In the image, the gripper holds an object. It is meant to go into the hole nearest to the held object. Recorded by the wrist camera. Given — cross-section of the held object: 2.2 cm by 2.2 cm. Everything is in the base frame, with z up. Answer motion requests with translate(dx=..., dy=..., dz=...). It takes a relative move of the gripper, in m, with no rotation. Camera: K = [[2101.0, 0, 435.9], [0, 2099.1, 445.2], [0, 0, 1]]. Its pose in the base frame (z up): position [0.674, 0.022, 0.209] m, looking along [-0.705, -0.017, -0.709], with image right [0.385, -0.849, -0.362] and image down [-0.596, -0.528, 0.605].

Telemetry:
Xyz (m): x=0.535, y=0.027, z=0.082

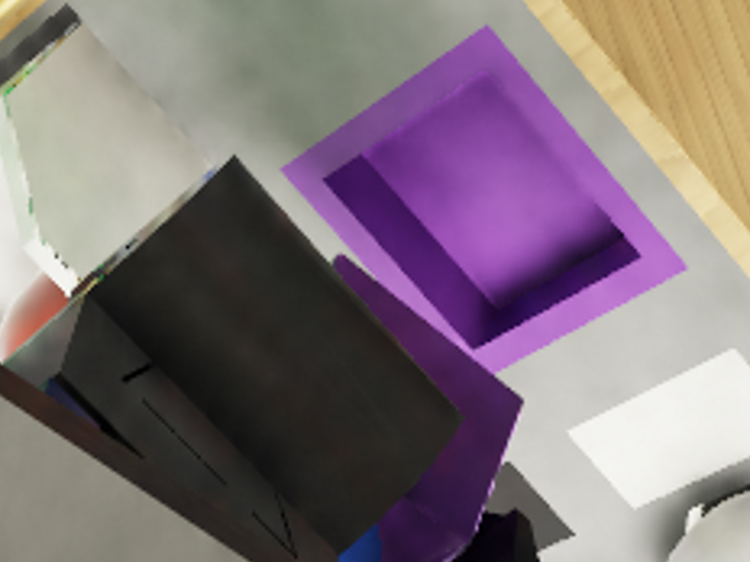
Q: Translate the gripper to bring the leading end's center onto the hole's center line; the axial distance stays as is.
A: translate(dx=0.000, dy=0.000, dz=0.000)
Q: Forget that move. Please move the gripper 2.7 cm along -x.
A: translate(dx=-0.027, dy=0.000, dz=0.000)
